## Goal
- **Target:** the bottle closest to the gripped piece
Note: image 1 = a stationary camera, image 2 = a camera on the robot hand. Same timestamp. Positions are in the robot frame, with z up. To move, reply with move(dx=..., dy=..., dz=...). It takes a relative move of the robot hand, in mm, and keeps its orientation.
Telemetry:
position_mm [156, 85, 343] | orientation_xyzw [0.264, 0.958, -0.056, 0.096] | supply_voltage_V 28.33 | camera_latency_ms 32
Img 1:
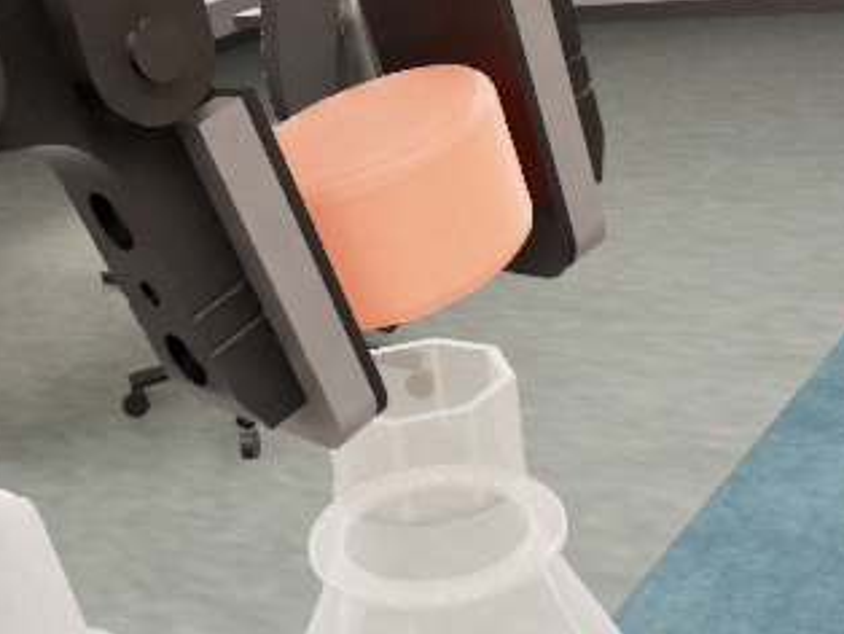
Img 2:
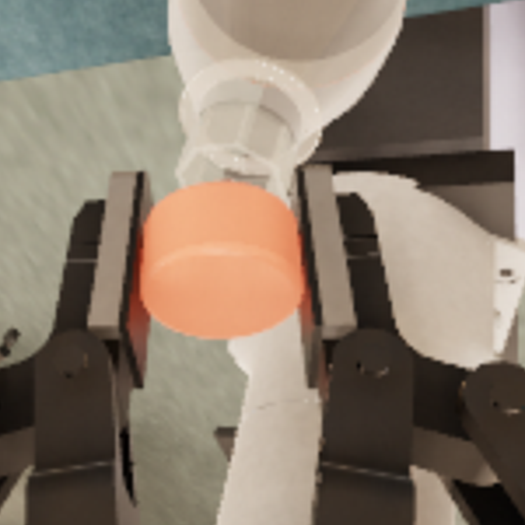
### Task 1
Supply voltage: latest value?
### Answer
28.33 V
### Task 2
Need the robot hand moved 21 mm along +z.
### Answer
move(dx=0, dy=0, dz=21)
